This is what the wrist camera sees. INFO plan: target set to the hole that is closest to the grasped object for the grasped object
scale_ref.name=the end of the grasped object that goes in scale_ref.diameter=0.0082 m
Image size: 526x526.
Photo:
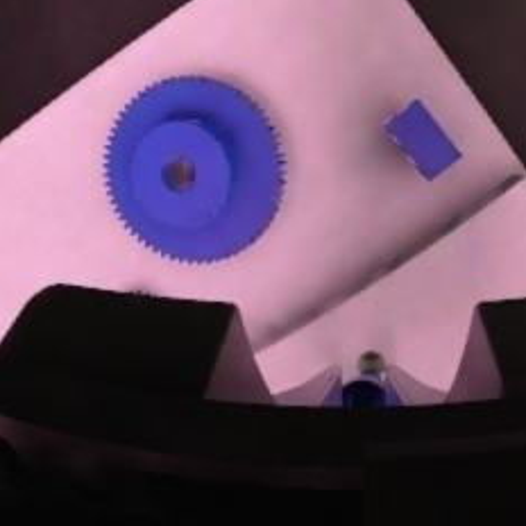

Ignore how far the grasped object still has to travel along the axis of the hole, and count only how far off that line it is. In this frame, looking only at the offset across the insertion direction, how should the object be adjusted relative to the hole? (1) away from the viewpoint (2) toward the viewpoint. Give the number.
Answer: 2
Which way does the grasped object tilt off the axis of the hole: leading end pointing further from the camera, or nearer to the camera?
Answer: further
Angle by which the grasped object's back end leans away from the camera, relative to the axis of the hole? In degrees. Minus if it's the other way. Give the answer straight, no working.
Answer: -15
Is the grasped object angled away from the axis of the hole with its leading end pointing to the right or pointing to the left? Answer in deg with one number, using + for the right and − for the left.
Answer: 4
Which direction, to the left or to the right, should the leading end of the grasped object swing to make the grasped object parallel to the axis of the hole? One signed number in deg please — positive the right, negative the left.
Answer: -4
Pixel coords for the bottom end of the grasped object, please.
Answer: (369, 382)
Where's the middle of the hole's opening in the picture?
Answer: (371, 364)
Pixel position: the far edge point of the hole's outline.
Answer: (371, 376)
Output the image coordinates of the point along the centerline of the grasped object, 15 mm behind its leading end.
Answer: (365, 392)
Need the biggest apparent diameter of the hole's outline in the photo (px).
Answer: 29
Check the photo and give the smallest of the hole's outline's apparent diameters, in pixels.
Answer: 24
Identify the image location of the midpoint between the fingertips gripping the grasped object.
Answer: (361, 375)
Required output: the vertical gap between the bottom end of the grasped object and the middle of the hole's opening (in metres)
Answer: 0.0084
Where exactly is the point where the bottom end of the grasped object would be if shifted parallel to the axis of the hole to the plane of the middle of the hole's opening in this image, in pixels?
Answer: (369, 370)
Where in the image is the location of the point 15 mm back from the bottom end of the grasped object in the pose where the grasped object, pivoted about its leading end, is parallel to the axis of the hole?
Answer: (369, 404)
